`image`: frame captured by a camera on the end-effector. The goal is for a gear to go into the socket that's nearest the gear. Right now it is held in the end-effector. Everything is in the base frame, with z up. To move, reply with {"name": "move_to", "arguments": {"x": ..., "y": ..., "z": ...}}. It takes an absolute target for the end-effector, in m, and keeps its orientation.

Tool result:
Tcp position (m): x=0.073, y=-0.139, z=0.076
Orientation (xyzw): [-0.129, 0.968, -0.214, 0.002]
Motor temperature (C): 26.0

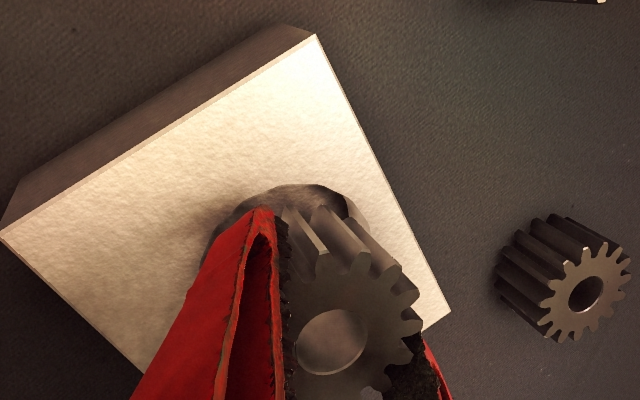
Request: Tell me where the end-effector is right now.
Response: x=0.073, y=-0.139, z=0.076
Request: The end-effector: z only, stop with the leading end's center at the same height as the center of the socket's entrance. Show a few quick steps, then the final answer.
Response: Now at x=0.073, y=-0.139, z=0.076
Move by x=0.000, y=0.000, z=-0.003
x: 0.073 + 0.000 = 0.073
y: -0.139 + 0.000 = -0.139
z: 0.076 - 0.003 = 0.073
So: {"name": "move_to", "arguments": {"x": 0.073, "y": -0.139, "z": 0.073}}
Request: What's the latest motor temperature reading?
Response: 26.0 C
